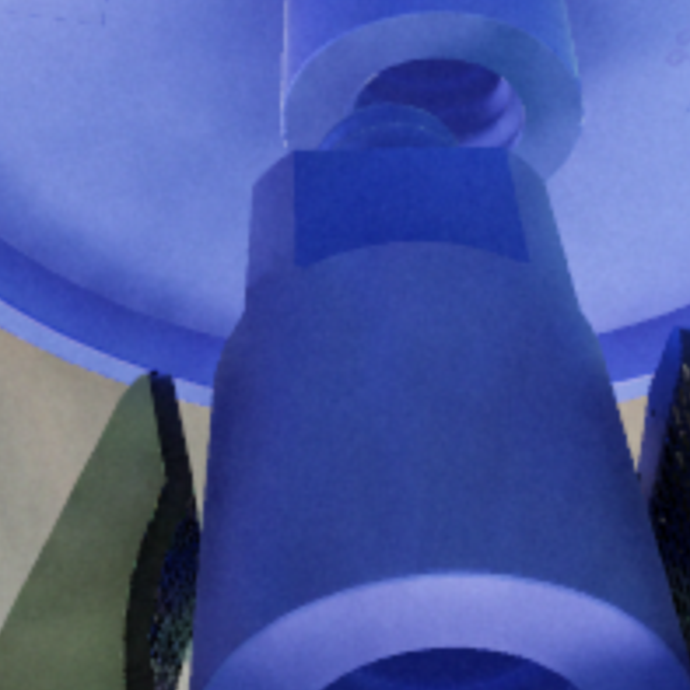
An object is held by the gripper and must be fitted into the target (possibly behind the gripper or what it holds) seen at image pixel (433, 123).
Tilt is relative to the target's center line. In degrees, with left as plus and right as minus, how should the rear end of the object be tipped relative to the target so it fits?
+2.0°

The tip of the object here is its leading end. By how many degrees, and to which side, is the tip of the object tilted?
2.0° to the left

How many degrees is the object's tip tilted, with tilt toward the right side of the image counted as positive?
-2.0°

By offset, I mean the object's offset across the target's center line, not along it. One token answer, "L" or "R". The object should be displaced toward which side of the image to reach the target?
R

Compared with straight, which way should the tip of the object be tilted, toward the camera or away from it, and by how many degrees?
Toward the camera, 13.7°

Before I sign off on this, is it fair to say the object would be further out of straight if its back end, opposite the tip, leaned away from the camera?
No
